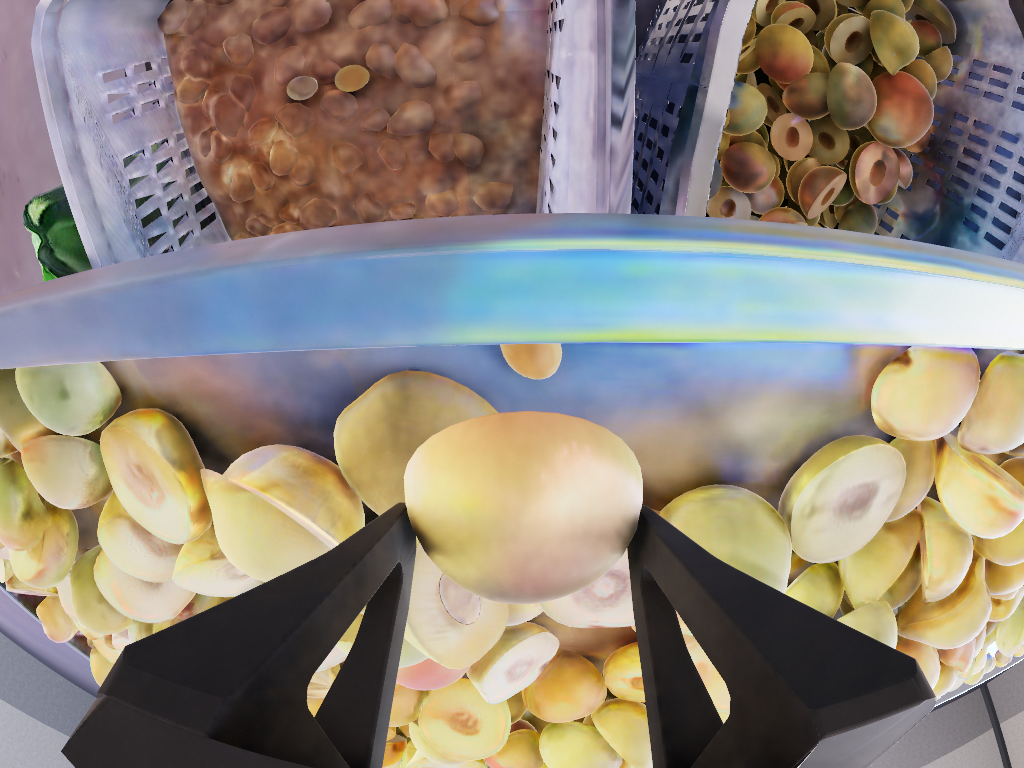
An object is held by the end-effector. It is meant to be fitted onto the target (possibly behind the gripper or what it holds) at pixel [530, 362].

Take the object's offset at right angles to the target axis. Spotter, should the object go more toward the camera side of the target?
Yes
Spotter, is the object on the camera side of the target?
No
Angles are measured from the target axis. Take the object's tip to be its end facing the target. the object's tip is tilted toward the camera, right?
yes
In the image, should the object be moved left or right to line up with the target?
Right
